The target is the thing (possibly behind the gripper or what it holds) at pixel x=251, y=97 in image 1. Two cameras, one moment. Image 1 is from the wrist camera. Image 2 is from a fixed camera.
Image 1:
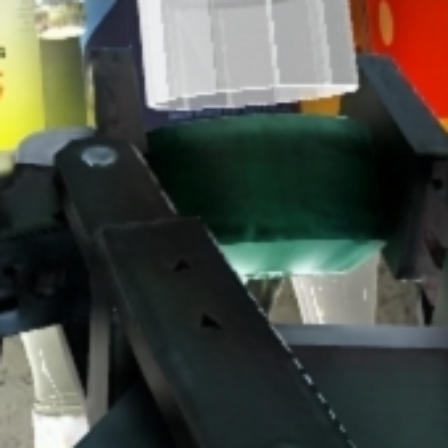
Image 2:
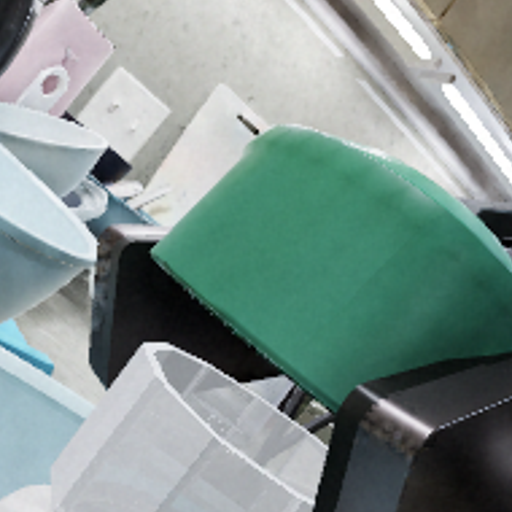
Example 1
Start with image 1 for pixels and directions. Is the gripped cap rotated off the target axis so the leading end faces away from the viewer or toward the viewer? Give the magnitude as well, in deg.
8.0 degrees away
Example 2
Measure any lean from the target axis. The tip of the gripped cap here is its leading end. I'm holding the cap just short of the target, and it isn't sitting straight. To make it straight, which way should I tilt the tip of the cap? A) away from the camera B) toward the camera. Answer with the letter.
B
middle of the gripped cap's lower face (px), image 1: (243, 134)
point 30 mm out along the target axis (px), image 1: (271, 284)
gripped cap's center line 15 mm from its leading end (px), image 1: (253, 226)
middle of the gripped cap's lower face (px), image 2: (286, 380)
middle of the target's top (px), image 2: (274, 435)
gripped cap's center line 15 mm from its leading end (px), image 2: (374, 277)
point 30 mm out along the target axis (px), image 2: (433, 217)
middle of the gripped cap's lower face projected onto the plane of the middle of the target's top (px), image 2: (253, 422)
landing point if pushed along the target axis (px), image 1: (239, 99)
